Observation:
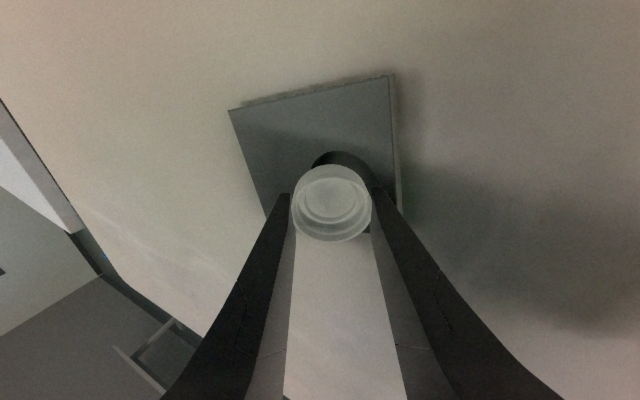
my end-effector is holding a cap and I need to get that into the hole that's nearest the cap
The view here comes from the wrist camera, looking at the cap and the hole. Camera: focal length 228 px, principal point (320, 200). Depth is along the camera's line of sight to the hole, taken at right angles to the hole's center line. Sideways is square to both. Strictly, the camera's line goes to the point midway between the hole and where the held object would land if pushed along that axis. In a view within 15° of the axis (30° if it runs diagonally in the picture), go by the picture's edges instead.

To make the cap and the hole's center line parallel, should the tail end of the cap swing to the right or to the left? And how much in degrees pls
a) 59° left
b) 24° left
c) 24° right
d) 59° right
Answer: b
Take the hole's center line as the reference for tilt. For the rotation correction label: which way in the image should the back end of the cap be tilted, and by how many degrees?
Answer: Left, 24°
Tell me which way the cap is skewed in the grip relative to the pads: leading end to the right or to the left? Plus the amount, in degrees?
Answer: 0°
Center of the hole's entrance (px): (341, 186)
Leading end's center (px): (330, 196)
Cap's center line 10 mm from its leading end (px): (331, 211)
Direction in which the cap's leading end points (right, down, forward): [-0.02, -0.56, 0.83]
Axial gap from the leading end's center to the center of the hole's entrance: 10 mm
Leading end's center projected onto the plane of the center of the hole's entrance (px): (339, 185)
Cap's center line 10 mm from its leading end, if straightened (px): (318, 208)
